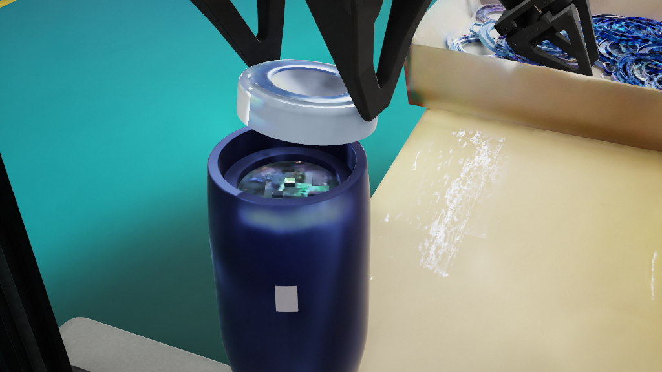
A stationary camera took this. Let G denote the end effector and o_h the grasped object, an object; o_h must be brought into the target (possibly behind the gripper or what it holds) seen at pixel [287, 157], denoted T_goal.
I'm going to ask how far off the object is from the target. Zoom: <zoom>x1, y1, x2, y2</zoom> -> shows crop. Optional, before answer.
<zoom>120, 0, 430, 310</zoom>
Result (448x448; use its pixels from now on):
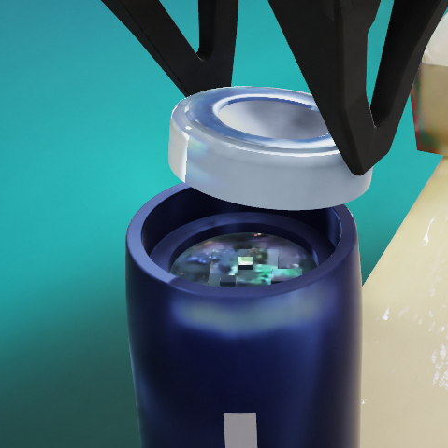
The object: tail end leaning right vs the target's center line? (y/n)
yes
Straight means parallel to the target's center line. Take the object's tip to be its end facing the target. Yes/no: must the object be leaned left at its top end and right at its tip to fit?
yes
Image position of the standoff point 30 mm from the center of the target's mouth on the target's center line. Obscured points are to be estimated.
[238, 142]
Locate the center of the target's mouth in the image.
[242, 228]
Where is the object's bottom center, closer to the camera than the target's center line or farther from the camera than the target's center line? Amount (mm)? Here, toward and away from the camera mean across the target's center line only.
closer, 3.9 mm
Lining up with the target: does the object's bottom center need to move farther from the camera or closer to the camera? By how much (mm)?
farther, 3.9 mm
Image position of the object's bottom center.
[270, 165]
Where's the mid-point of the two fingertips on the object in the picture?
[287, 130]
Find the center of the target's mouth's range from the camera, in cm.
30.8 cm
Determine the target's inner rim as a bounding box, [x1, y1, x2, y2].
[141, 178, 341, 287]
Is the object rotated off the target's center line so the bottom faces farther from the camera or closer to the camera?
closer
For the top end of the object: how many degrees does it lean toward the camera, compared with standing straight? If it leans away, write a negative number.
-7°
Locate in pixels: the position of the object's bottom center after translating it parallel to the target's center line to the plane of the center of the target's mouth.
[271, 234]
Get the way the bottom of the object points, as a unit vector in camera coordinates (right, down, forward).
[-0.12, 0.87, 0.47]
